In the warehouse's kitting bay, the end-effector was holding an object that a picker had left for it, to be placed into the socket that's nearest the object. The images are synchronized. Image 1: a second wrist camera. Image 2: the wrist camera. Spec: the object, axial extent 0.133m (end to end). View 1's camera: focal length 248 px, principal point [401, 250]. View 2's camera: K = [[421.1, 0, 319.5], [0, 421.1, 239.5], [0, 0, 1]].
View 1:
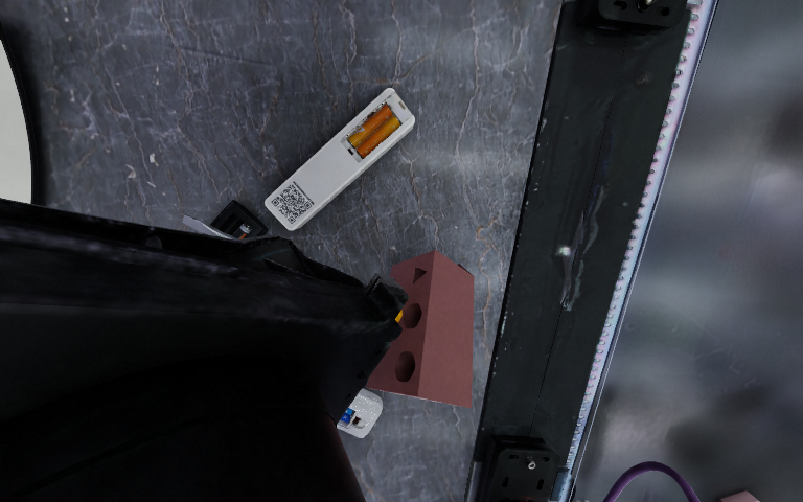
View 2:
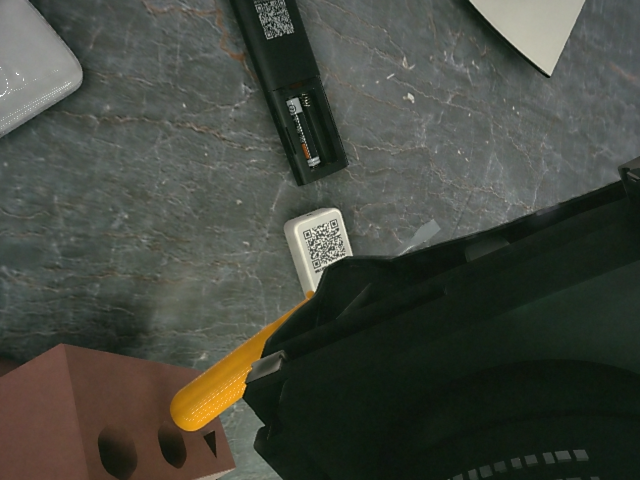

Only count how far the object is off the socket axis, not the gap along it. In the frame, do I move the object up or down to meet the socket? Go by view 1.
up

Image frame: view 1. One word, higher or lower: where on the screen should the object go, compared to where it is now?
higher

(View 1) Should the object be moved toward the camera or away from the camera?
toward the camera

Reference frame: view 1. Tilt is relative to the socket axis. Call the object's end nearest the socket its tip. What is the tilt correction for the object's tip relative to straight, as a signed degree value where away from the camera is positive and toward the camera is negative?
+10.5°
